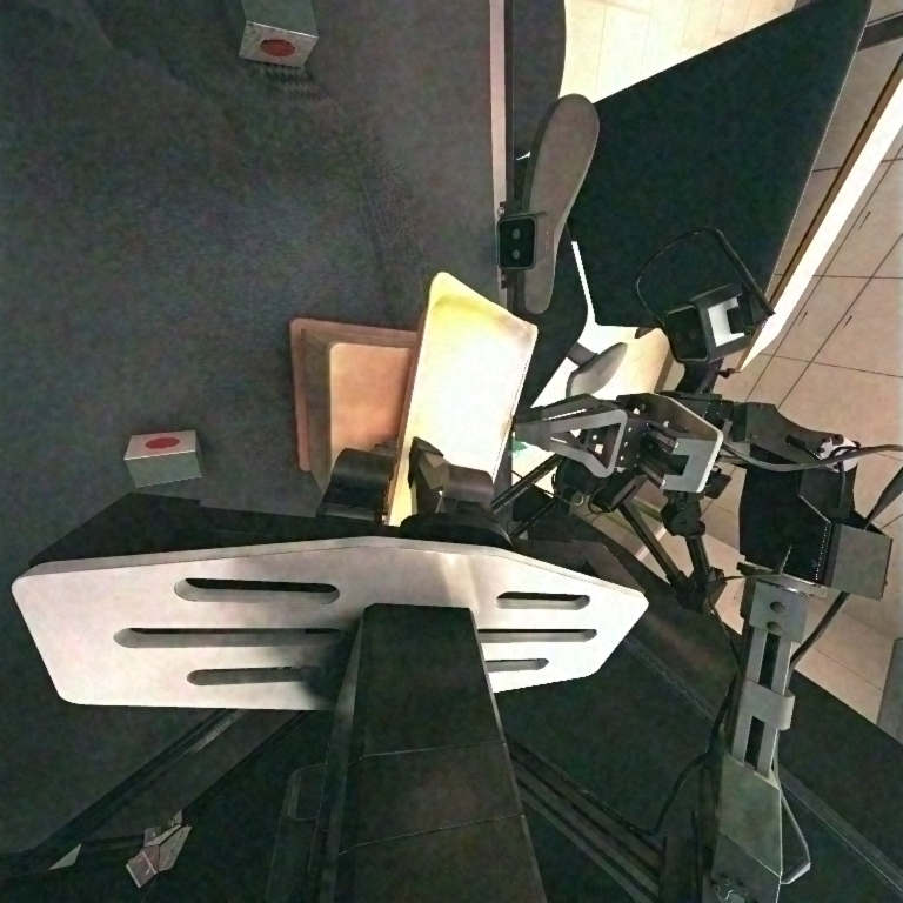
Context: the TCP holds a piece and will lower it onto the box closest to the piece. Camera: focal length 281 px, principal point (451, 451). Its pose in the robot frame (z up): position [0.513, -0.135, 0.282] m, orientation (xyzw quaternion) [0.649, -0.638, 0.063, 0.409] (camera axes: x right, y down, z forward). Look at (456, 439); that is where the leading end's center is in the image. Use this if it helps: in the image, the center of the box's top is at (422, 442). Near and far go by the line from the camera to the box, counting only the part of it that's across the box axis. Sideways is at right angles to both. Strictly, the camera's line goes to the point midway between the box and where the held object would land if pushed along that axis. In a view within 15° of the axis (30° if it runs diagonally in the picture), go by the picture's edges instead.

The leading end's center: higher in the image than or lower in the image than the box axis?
higher
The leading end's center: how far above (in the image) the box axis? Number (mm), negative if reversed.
18.1
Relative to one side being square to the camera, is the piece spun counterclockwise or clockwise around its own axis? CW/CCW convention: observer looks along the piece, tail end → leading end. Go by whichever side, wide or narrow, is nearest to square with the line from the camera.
counterclockwise
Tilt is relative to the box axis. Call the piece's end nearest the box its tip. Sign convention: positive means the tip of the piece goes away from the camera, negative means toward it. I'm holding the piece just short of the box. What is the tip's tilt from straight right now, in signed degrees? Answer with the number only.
-8
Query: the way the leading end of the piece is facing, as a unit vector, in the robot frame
[-0.06, 0.21, -0.98]
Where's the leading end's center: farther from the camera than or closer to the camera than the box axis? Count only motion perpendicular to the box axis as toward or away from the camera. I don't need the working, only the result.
farther
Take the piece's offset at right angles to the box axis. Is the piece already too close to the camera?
No
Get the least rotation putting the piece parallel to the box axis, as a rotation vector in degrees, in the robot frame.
[-12, -3, 0]
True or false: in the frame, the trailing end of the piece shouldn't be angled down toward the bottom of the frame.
False
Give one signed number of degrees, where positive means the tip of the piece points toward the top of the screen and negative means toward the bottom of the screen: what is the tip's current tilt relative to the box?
-10
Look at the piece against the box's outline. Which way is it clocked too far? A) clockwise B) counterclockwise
A
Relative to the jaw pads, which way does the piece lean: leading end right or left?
left
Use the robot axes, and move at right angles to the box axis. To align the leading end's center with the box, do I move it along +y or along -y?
+y
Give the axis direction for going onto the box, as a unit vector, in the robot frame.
[0.00, 0.00, -1.00]
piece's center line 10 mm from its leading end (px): (465, 443)
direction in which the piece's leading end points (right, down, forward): [-0.76, -0.36, 0.54]
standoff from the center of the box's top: 19.8 mm
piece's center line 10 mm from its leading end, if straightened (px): (463, 444)
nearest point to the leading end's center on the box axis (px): (436, 452)
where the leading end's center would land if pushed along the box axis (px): (442, 430)
